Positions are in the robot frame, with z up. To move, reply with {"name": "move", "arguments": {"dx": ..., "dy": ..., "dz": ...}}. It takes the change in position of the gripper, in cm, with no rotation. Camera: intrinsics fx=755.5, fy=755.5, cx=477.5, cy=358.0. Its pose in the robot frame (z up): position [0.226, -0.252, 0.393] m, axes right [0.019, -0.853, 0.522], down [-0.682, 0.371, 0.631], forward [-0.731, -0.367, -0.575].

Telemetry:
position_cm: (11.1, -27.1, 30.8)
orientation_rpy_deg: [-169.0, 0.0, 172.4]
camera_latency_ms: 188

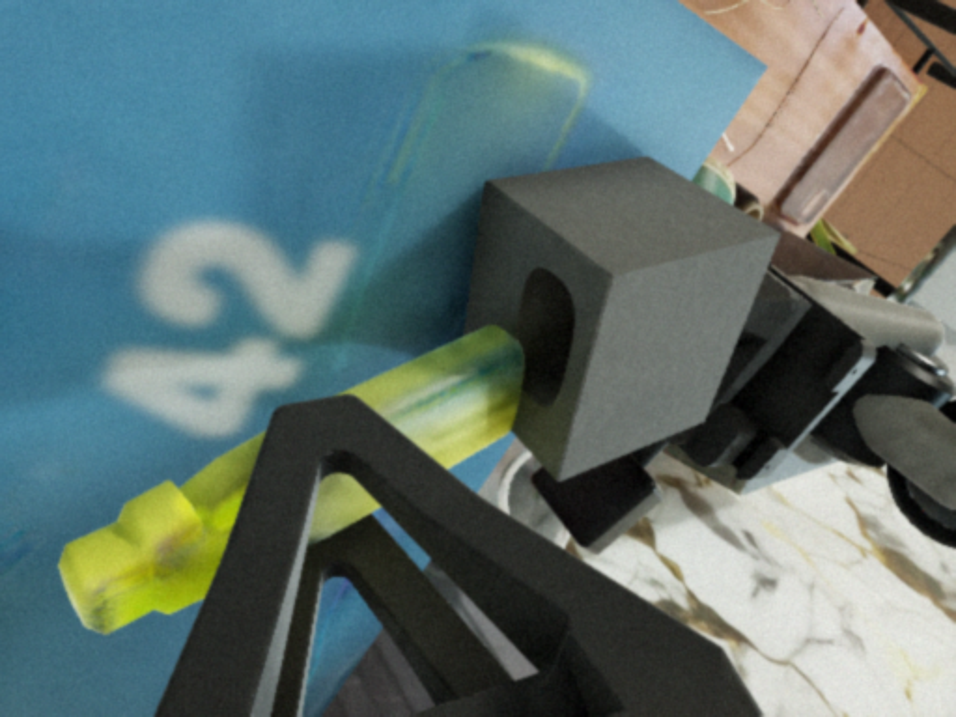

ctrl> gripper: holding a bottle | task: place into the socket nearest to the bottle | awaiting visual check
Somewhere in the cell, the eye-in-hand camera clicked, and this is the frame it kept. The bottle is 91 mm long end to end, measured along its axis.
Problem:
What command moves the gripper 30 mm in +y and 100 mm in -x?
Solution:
{"name": "move", "arguments": {"dx": -10.0, "dy": 3.0, "dz": 0.0}}

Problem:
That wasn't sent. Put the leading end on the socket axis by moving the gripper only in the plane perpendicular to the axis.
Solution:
{"name": "move", "arguments": {"dx": 1.5, "dy": -0.3, "dz": 0.5}}
